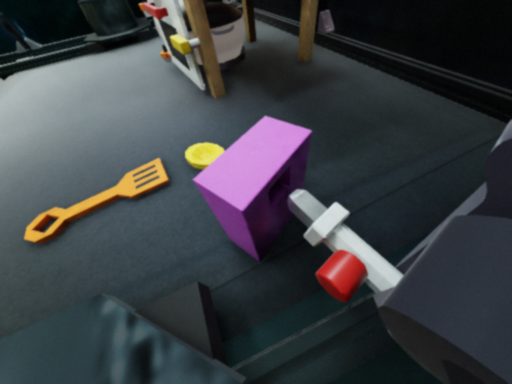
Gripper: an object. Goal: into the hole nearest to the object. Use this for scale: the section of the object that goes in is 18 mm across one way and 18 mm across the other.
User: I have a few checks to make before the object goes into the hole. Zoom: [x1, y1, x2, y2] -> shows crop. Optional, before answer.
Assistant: [250, 70, 490, 310]
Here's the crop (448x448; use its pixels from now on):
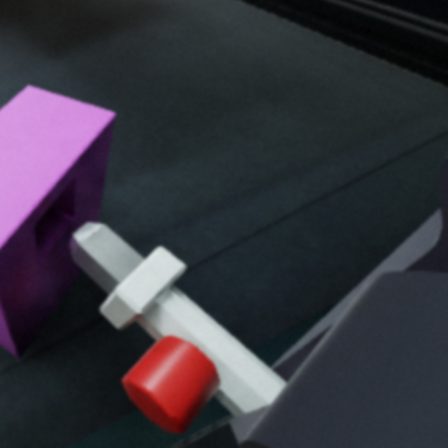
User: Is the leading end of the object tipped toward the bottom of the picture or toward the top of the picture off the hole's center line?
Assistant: Up
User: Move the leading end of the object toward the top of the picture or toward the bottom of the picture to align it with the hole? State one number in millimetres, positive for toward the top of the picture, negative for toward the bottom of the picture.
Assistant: 0.1
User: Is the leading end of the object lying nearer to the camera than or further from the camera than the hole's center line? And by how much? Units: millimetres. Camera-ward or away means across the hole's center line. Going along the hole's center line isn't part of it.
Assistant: 2.7 mm further
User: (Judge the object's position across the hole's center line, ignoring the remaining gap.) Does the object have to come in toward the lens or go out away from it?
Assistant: in
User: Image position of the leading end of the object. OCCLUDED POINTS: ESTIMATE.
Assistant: [77, 233]
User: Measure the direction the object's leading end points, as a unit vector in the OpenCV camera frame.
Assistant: [-0.65, -0.66, 0.37]
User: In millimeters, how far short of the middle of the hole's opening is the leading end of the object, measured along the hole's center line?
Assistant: 6.2 mm
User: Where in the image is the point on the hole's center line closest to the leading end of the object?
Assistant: [75, 231]
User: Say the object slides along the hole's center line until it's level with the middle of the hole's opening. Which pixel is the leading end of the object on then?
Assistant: [59, 223]
